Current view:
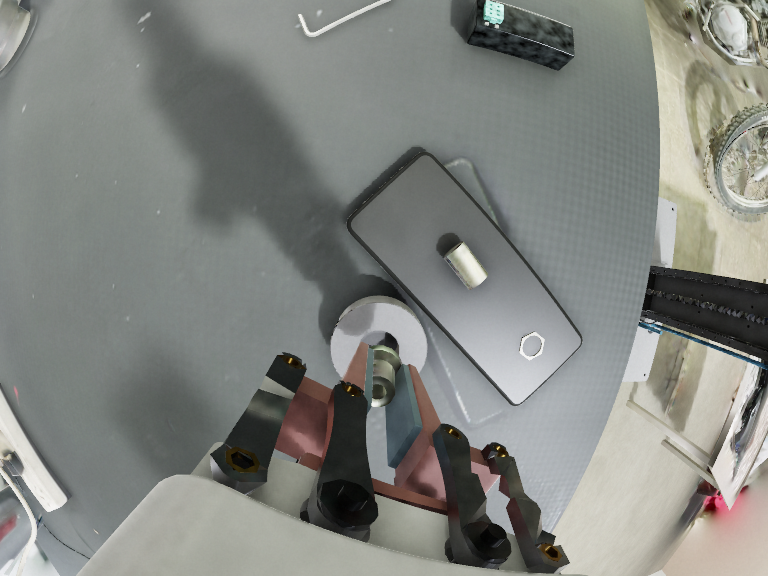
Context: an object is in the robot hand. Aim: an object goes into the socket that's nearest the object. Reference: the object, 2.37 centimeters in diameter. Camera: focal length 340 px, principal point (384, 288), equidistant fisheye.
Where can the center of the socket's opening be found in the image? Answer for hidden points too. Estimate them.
(378, 350)
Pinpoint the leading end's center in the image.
(379, 366)
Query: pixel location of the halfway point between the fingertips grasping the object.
(379, 374)
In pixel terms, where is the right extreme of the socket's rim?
(399, 349)
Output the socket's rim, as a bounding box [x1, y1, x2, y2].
[358, 330, 399, 369]
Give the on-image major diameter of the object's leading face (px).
47 px
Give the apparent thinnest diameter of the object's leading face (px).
42 px
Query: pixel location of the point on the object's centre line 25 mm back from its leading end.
(376, 389)
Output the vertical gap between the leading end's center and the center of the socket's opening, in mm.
31.2 mm
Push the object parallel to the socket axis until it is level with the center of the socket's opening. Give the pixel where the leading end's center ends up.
(378, 347)
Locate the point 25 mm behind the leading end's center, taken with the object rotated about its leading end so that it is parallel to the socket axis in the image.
(379, 387)
